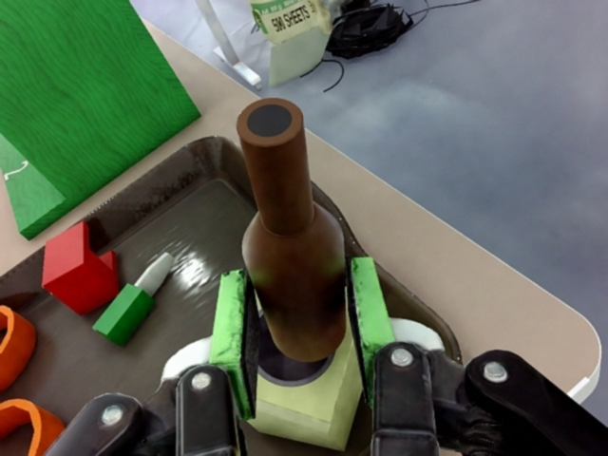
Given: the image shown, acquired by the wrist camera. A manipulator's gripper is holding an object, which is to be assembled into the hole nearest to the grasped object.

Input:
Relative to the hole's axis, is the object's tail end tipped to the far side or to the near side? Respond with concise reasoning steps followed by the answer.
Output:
Leading end at [308, 325]
50 mm back along its center line: [295, 257]
If it were straight, that would be at [309, 268]
The difference has a component of 12.4 px to the far side
At about 3.19 px/mm, that's 12.4 / 3.19 = 3.9 mm
Its tail end leans asin(3.9 / 50) = 4° that way, so its leading end points to the near side
Answer: Far side
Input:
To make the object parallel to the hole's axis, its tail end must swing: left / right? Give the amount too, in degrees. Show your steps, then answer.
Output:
Leading end at [308, 325]
50 mm back along its center line: [295, 257]
If it were straight, that would be at [309, 268]
The difference has a component of 14.0 px left
At about 3.51 px/mm, that's 14.0 / 3.51 = 4.0 mm
Its tail end leans asin(4.0 / 50) = 5° that way, so its leading end points right
Answer: Right, 5 deg
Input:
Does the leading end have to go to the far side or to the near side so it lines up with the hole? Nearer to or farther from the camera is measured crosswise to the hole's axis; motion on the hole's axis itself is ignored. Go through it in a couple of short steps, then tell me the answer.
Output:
Leading end at [308, 325], hole at [291, 340]
Gap along the axis ≈ 13.1 mm
Pushed straight in, it lands at [308, 335]
Its miss has a component of 4.1 px to the far side
Scale that way ≈ 2.51 px/mm
Offset = 4.1 / 2.51 = 1.6 mm
Answer: Near side
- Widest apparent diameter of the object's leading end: 76 px
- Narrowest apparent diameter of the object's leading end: 71 px
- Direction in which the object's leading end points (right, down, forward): [0.08, 0.55, 0.83]
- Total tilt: 6 deg
